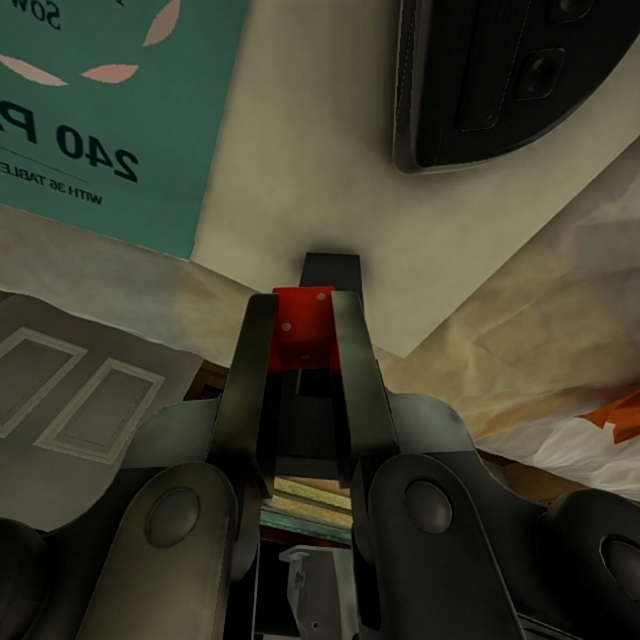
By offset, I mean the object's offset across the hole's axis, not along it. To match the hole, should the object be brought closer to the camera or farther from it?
Farther
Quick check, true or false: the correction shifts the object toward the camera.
False
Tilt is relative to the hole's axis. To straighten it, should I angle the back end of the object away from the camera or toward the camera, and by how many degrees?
Away from the camera, 14 degrees
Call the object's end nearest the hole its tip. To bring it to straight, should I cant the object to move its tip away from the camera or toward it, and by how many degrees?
Tip toward the camera, 14°
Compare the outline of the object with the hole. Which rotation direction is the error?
Counterclockwise
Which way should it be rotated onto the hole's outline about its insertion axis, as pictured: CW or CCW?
CW
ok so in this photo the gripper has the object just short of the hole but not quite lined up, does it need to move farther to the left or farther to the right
farther to the right
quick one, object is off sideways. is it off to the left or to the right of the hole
to the left
